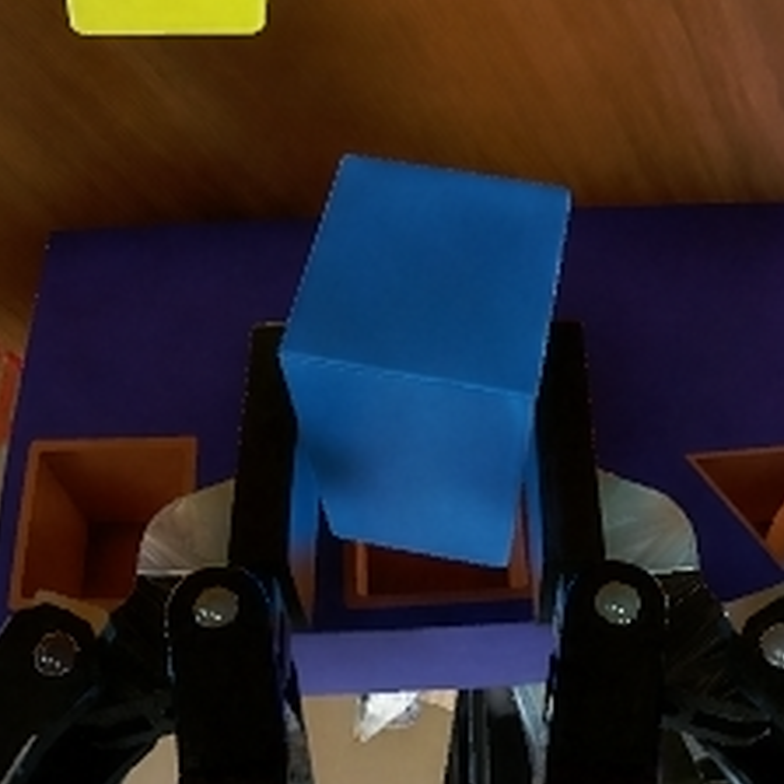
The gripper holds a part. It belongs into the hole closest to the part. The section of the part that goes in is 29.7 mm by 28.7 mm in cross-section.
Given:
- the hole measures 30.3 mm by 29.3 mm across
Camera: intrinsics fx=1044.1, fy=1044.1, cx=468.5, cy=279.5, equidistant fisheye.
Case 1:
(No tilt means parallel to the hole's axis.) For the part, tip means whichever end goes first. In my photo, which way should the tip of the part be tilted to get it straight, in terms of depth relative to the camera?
Toward the camera
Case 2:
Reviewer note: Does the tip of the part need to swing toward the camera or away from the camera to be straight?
The tip needs to swing 4.0° toward the camera.
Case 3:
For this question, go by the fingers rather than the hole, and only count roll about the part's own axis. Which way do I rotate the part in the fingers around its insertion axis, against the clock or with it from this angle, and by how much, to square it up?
Against the clock, 12.4°
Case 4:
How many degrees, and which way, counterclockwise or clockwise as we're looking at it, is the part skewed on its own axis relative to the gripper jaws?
12.4 degrees clockwise
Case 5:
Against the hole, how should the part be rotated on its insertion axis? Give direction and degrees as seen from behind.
Anticlockwise 14.9°
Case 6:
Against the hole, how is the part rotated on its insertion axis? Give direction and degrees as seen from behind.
Clockwise 14.9°
